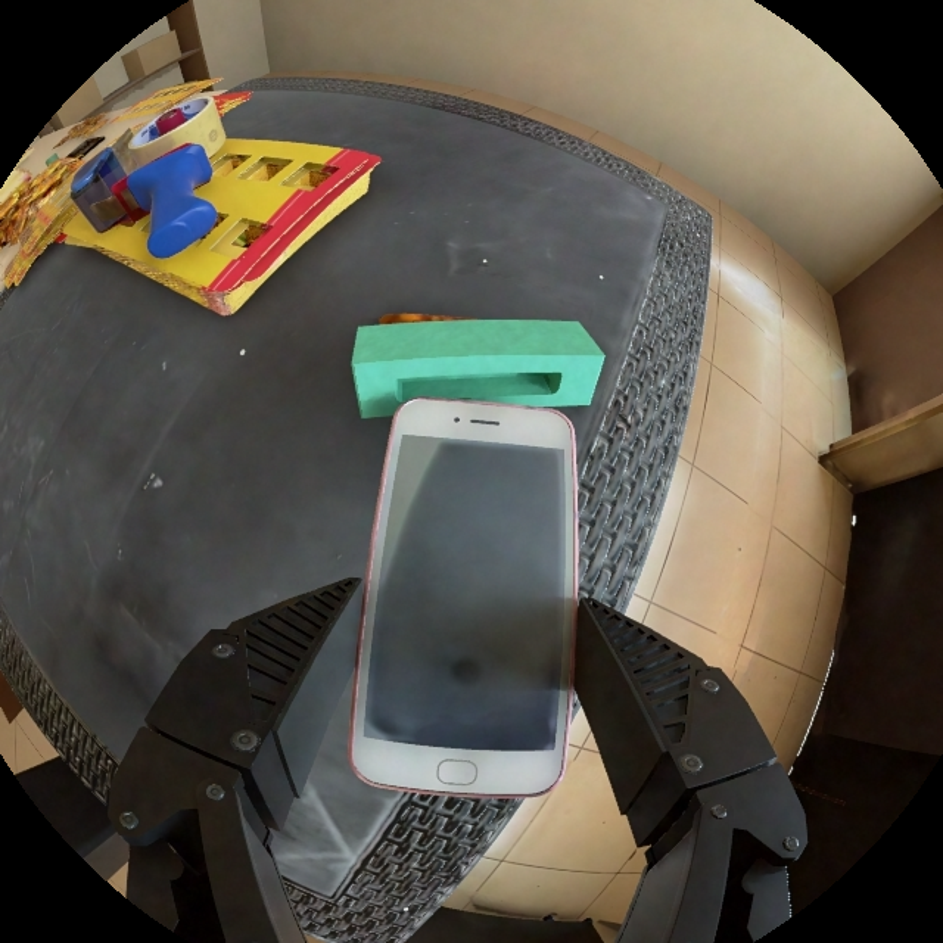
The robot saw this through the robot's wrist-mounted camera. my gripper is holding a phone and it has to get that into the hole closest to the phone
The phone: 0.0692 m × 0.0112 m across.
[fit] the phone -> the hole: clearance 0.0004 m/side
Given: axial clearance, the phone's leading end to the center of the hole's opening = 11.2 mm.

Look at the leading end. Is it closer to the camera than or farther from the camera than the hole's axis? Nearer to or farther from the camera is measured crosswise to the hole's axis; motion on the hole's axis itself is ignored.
Farther

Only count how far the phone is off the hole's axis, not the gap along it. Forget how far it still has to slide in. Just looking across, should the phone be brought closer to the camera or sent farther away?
closer

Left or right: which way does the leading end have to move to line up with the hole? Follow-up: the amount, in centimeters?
Right, 0.05 cm

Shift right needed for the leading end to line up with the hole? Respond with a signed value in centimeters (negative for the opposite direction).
0.05

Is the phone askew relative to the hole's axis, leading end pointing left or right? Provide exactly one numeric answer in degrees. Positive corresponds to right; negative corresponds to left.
17

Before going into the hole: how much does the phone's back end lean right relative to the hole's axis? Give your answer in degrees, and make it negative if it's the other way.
-17

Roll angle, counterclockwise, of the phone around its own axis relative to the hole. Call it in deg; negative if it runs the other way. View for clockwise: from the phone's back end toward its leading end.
1

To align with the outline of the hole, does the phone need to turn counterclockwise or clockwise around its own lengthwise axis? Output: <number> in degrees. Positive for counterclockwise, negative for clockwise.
-1

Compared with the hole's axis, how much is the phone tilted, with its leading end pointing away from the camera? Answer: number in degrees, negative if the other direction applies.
-13

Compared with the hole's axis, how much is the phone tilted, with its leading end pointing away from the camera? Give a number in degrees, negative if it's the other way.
-13
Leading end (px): (485, 407)
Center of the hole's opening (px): (480, 385)
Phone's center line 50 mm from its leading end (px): (476, 531)
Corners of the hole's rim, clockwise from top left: (393, 379), (563, 372), (557, 394), (396, 402)
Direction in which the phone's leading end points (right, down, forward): [0.08, -0.91, 0.40]
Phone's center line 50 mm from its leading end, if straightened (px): (514, 512)
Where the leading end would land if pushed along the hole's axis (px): (480, 390)
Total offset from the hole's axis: 0.23 cm
